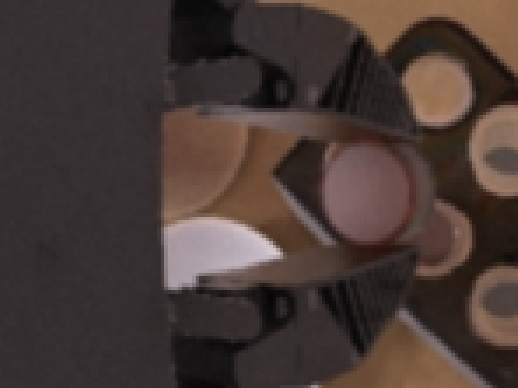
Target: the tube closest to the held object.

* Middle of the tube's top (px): (425,237)
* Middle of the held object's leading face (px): (388,191)
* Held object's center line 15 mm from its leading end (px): (366,193)
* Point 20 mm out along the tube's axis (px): (418,237)
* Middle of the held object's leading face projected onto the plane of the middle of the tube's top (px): (405,199)
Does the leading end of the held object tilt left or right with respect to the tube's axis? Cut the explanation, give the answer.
Right
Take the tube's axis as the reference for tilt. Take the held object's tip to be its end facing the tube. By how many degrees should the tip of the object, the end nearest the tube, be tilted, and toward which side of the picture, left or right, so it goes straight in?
15° to the left
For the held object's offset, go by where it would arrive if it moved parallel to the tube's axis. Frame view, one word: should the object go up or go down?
down
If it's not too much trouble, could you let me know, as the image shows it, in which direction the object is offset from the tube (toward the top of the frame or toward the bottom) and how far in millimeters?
Toward the top of the frame, 13 mm
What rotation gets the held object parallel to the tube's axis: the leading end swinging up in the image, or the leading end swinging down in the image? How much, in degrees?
Down, 6 degrees
